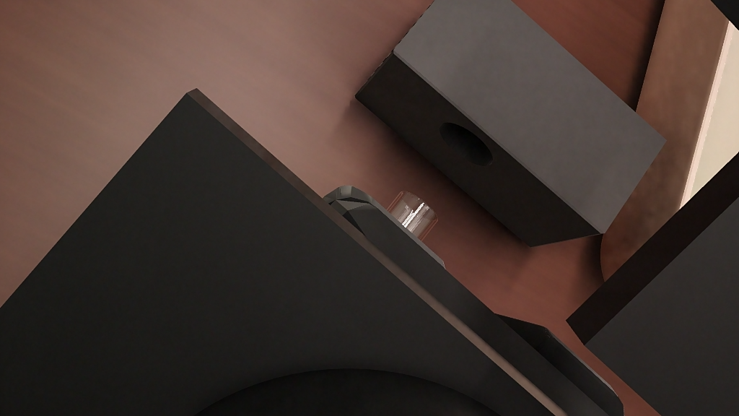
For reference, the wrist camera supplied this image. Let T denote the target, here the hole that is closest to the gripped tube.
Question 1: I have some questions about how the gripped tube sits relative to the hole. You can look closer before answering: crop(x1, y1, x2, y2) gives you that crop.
crop(360, 80, 520, 240)
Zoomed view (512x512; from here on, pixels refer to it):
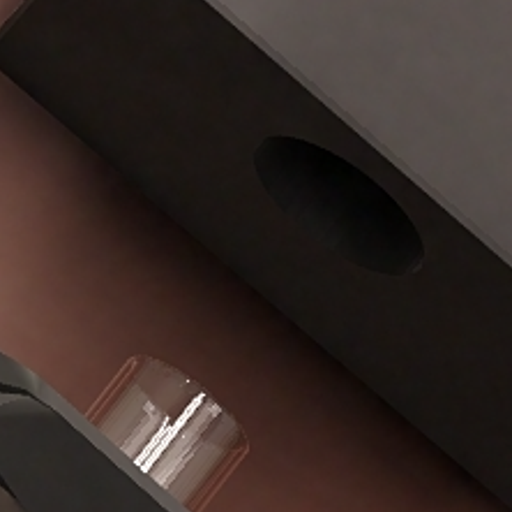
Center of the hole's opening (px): x=337, y=206
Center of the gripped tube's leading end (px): x=188, y=404
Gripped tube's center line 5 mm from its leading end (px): x=151, y=452
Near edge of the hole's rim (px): x=363, y=172
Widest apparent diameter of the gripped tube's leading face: 150 px
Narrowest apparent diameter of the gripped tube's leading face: 45 px
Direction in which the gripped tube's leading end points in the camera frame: [0.61, -0.75, 0.26]
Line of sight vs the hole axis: 66°
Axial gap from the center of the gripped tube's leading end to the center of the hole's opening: 21.0 mm
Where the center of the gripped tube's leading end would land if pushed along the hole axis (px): x=338, y=206
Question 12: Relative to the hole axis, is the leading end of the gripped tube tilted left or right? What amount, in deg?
Right, 1°
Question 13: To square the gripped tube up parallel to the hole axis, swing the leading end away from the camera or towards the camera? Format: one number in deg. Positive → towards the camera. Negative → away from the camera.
0
